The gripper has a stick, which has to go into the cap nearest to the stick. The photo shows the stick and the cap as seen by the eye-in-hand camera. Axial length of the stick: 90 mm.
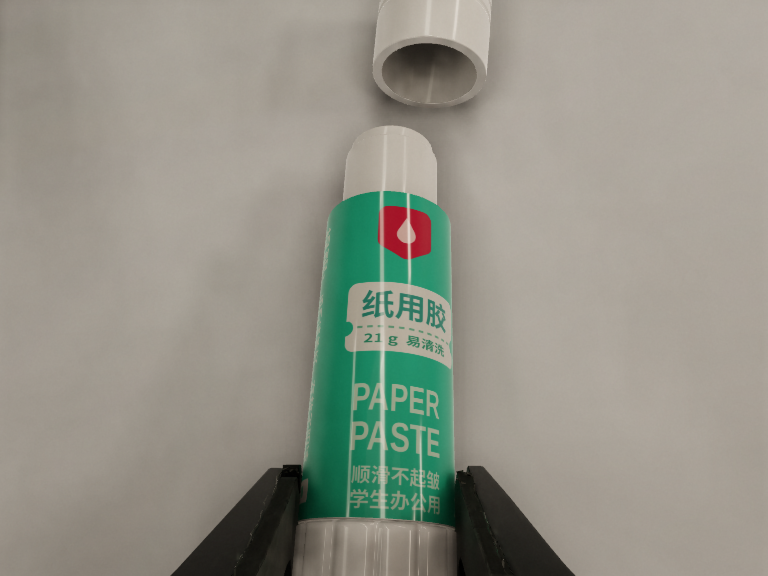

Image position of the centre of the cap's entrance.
[428, 75]

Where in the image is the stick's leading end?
[391, 153]

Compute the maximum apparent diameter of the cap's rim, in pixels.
95 px

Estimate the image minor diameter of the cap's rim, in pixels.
60 px

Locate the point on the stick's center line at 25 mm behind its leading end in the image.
[387, 252]

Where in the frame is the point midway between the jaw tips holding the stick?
[376, 497]

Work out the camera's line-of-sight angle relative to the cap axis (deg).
54°

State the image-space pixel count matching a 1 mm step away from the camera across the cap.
2.8

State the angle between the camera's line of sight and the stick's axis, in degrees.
50°

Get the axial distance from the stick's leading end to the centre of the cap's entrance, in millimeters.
18.1 mm

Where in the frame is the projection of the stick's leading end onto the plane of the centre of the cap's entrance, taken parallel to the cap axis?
[399, 81]

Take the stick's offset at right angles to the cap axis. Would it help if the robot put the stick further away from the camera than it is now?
No

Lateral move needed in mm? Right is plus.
6.4 mm

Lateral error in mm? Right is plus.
-6.4 mm

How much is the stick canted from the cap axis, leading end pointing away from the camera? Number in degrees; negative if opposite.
11

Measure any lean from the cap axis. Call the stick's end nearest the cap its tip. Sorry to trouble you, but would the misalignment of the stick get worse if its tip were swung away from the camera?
Yes

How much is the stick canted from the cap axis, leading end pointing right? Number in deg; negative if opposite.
-3

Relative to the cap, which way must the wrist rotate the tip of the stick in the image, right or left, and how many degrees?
Right, 3 degrees
